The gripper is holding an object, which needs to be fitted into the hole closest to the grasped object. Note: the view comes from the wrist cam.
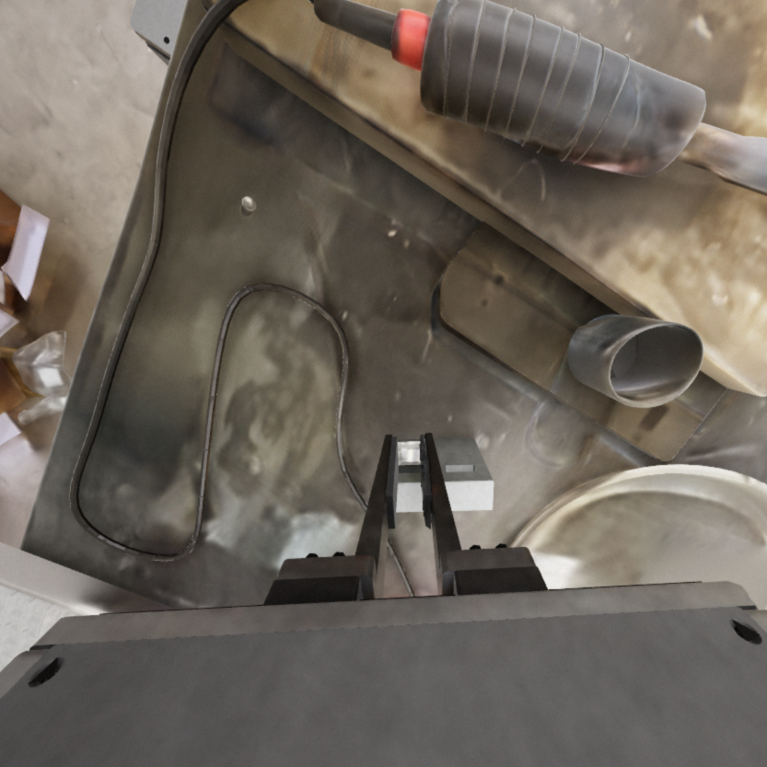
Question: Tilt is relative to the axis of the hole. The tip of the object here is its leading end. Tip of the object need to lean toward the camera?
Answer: No

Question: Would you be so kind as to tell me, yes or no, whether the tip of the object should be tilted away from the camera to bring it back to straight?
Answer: Yes

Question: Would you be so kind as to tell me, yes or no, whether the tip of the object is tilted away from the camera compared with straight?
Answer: No

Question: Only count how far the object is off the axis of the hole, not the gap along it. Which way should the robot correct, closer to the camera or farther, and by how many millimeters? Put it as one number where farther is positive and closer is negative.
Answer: +6 mm

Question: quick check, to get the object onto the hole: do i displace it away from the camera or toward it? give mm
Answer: away from the camera, 6 mm

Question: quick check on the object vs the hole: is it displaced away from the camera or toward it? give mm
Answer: toward the camera, 6 mm
